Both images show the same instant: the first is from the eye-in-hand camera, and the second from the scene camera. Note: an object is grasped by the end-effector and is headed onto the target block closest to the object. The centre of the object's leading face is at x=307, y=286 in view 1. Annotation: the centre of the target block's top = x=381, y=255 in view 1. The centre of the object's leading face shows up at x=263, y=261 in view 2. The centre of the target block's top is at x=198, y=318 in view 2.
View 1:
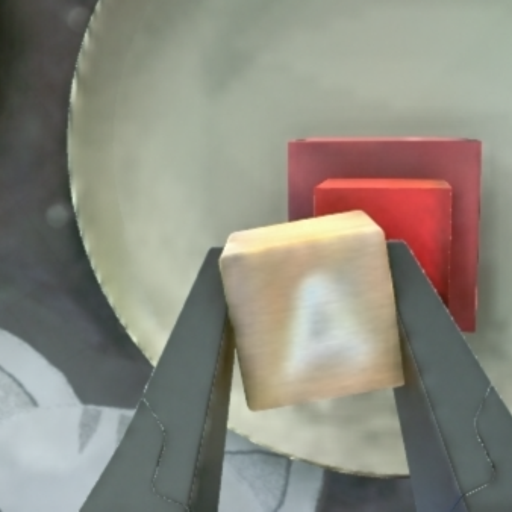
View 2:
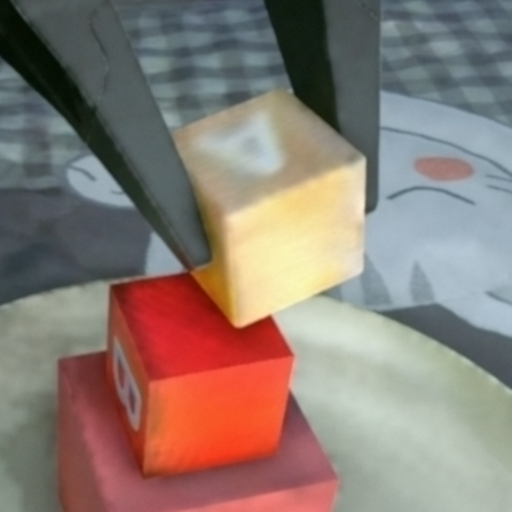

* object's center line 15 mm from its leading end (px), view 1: x=310, y=303
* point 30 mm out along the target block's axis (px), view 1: x=376, y=285
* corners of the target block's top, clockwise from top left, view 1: x=313, y=186, x=452, y=187, x=449, y=323, x=313, y=319
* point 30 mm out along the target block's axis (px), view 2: x=210, y=198
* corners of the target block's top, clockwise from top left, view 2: x=108, y=284, x=242, y=261, x=296, y=355, x=149, y=382
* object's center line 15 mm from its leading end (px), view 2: x=260, y=204
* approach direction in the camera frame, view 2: [0.00, 0.73, 0.68]
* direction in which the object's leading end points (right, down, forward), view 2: [0.17, 0.69, 0.70]
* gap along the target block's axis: 7.3 mm
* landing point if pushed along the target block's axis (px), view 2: x=259, y=288
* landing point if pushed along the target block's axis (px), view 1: x=311, y=279
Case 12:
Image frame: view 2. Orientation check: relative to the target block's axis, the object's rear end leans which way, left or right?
left
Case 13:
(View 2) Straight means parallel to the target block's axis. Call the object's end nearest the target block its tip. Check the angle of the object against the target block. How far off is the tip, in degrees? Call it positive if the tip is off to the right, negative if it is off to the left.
+9°
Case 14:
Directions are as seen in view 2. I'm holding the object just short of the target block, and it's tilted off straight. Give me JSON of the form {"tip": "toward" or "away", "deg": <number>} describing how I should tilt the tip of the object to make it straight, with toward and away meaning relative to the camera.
{"tip": "toward", "deg": 4}
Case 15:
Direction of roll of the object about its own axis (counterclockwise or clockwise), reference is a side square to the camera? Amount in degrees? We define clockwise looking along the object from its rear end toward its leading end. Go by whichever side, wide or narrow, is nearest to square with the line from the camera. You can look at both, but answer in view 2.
28 deg counterclockwise
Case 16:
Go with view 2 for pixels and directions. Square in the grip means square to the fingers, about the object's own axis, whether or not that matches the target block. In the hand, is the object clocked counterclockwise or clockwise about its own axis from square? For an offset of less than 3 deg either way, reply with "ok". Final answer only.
counterclockwise
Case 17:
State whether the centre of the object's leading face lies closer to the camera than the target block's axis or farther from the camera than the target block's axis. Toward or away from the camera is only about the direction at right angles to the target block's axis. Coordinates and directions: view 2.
farther
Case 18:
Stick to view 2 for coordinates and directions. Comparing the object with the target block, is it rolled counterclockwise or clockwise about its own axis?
counterclockwise
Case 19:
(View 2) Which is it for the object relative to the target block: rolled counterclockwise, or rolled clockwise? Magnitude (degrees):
9 deg counterclockwise
